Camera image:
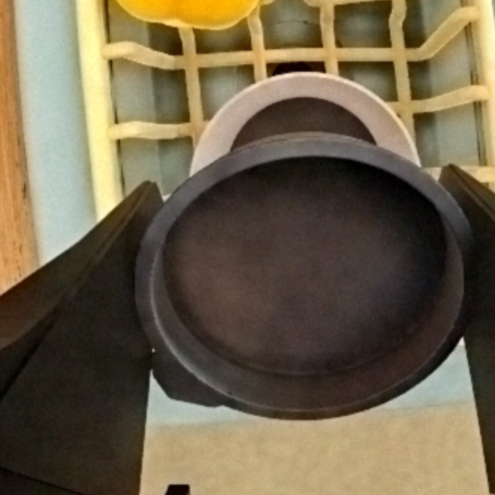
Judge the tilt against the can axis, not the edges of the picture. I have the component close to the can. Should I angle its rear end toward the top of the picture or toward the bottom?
Top

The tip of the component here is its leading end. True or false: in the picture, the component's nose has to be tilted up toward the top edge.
False

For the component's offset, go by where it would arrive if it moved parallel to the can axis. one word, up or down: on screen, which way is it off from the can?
down
